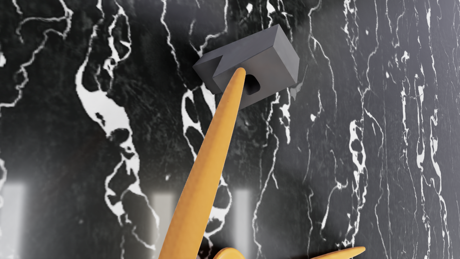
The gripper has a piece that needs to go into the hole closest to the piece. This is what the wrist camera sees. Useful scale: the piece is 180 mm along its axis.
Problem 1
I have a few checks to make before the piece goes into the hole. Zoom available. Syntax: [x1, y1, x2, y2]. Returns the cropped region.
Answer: [180, 10, 290, 120]
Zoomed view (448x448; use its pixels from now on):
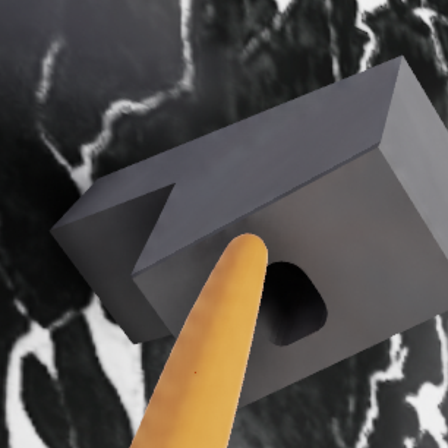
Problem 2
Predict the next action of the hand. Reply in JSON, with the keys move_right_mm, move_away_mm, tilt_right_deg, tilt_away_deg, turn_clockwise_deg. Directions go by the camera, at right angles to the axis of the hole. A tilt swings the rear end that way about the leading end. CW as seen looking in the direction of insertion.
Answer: {"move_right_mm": 5.0, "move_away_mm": 7.2, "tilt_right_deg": -1, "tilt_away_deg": -9, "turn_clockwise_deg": 0}
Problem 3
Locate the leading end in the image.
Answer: (251, 241)
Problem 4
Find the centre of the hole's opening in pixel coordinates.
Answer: (280, 304)
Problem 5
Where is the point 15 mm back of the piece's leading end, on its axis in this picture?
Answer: (221, 331)
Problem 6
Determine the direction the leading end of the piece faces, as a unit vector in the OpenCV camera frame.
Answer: [0.22, -0.69, 0.69]
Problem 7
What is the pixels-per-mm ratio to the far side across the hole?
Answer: 8.1
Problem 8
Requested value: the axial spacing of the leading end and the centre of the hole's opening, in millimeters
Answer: 2.1
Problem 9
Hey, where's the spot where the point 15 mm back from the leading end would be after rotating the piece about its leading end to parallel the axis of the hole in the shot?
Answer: (226, 311)
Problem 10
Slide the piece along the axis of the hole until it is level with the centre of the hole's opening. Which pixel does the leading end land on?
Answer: (255, 232)
